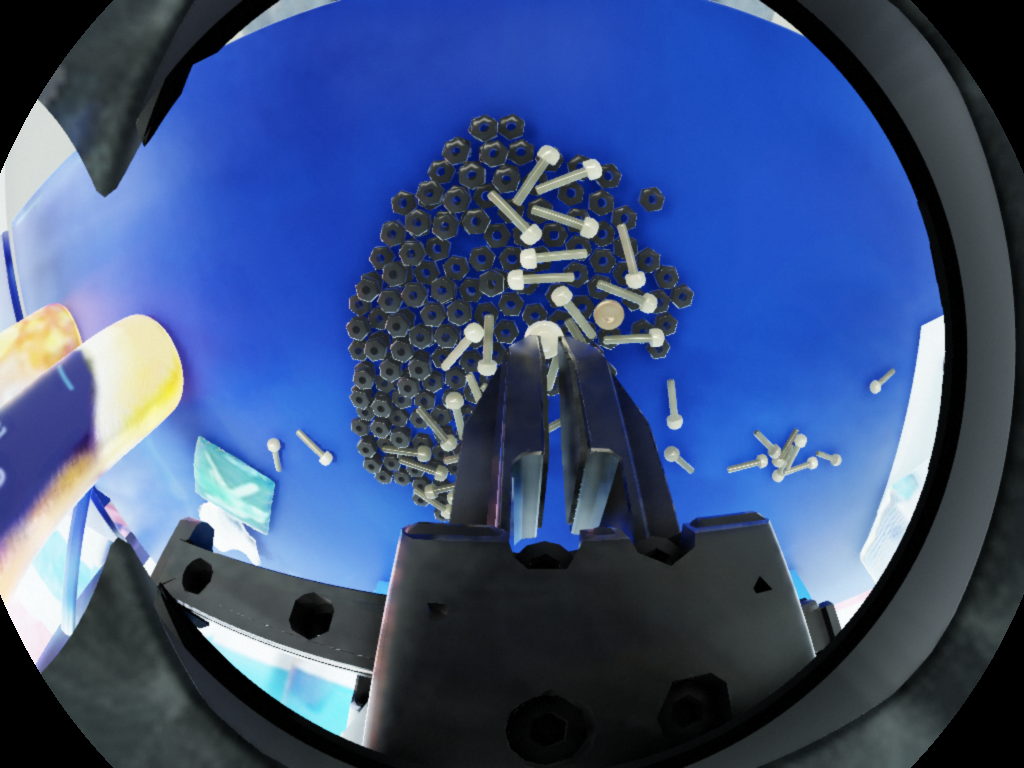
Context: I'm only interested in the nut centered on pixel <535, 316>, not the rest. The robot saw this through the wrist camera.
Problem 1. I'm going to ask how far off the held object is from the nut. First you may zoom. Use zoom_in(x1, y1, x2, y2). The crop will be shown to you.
zoom_in(480, 280, 580, 380)
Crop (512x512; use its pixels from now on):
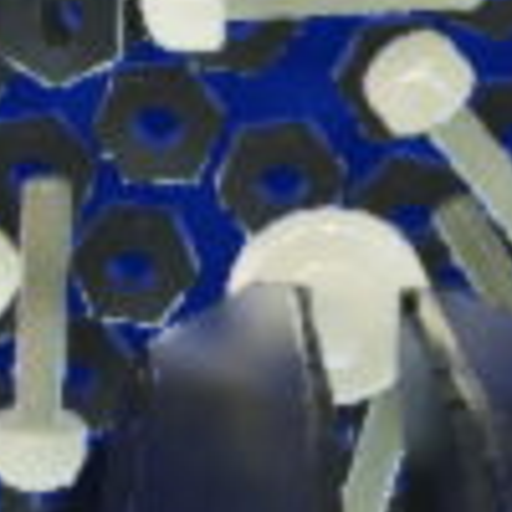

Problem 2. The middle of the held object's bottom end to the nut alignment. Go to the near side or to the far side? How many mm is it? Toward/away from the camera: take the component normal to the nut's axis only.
near side, 3.2 mm

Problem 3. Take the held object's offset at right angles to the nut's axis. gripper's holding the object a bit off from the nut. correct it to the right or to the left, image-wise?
to the left

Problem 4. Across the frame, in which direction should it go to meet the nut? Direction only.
left

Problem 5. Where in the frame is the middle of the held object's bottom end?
x=327, y=302

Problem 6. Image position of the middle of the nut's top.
x=282, y=188

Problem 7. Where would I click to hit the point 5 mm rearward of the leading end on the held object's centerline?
x=333, y=337

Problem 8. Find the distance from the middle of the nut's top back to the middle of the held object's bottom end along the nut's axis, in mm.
12.7 mm

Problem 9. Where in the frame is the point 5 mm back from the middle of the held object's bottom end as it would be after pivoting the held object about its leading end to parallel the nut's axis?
x=331, y=333

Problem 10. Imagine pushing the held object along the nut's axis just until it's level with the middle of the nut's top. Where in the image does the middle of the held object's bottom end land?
x=318, y=233
